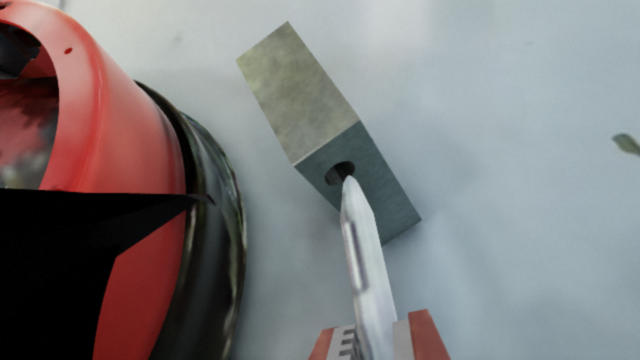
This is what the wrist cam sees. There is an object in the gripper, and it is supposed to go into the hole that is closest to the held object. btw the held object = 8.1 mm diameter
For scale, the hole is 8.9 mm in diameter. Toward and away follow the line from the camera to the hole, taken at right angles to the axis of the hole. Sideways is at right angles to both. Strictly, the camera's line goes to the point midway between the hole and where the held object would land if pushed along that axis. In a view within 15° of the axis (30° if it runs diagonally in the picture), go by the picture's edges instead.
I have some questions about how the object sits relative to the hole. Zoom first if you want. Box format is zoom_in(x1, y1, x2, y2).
zoom_in(280, 130, 450, 300)
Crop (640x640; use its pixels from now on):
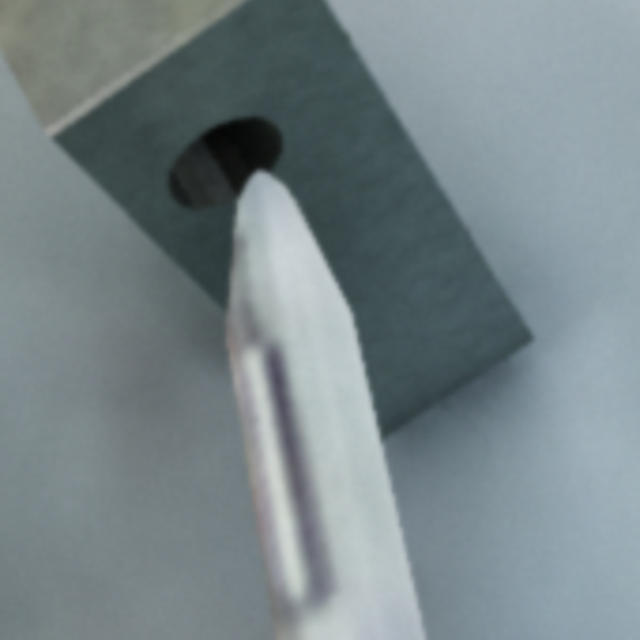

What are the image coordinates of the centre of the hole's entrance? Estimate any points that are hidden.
(225, 164)

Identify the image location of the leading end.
(259, 175)

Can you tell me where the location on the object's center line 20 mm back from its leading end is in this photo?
(305, 411)

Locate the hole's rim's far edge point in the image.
(245, 194)

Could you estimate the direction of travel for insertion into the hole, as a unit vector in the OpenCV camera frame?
[-0.40, -0.70, 0.59]

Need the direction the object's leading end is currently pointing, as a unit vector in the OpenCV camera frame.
[-0.10, -0.73, 0.67]

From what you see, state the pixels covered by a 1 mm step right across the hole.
14.2

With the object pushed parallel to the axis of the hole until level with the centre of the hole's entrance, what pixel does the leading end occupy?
(246, 155)

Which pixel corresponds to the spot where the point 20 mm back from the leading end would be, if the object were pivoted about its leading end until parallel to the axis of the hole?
(400, 396)

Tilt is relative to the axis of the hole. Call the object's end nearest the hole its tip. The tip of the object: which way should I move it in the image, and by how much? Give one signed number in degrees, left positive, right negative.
15.9°

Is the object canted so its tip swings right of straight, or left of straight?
Right

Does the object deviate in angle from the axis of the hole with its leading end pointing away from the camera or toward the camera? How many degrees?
9.3° away

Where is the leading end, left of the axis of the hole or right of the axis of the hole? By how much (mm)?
1.6 mm right

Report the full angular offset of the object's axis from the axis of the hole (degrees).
18.4
